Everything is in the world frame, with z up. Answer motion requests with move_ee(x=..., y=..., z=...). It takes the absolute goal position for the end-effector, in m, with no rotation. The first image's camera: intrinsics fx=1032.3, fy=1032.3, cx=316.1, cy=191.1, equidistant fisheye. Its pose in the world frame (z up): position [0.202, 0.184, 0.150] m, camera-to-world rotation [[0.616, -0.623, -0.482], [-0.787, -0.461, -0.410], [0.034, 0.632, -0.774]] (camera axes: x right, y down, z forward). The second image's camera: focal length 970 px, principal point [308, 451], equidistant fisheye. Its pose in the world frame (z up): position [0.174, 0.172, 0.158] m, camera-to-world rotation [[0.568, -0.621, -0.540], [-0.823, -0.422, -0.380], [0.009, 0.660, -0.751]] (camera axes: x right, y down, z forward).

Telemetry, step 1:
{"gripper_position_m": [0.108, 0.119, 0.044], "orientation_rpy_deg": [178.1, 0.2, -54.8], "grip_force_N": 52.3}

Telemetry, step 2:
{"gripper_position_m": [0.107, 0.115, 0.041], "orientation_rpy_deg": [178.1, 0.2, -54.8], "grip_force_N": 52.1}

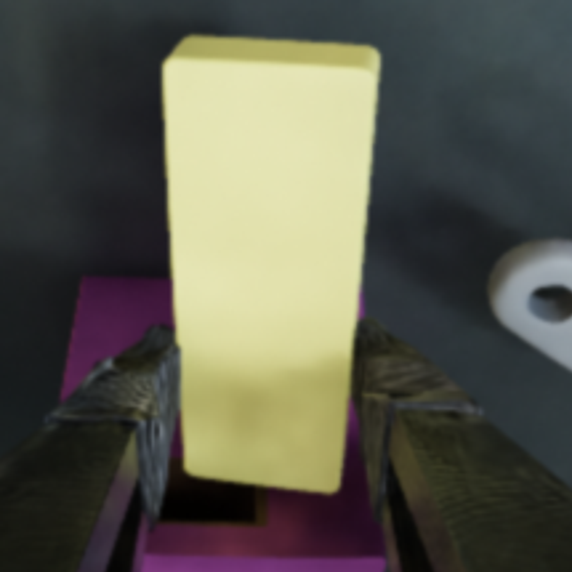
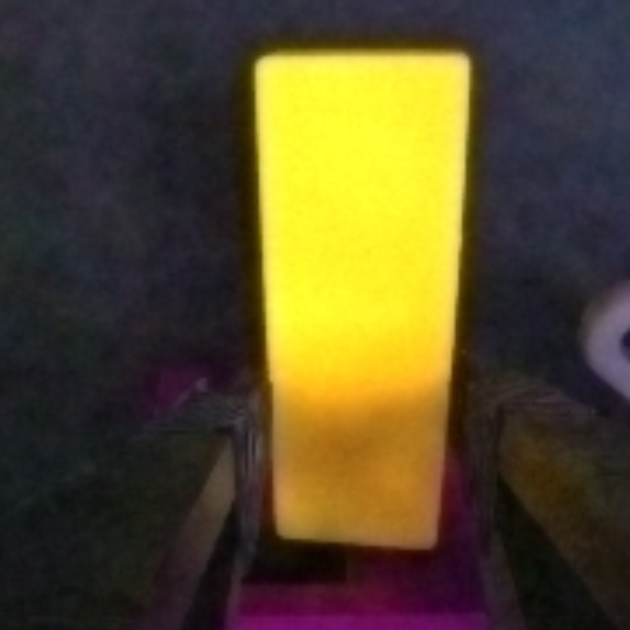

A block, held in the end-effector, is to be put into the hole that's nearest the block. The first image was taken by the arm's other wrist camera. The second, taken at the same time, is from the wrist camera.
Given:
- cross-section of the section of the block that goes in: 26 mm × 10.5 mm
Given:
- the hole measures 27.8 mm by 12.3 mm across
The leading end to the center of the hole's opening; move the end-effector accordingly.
move_ee(x=0.097, y=0.127, z=0.045)
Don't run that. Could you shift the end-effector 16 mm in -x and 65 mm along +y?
move_ee(x=0.091, y=0.180, z=0.041)
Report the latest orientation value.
[178.1, 0.2, -54.8]
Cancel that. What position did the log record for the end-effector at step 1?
[0.108, 0.119, 0.044]
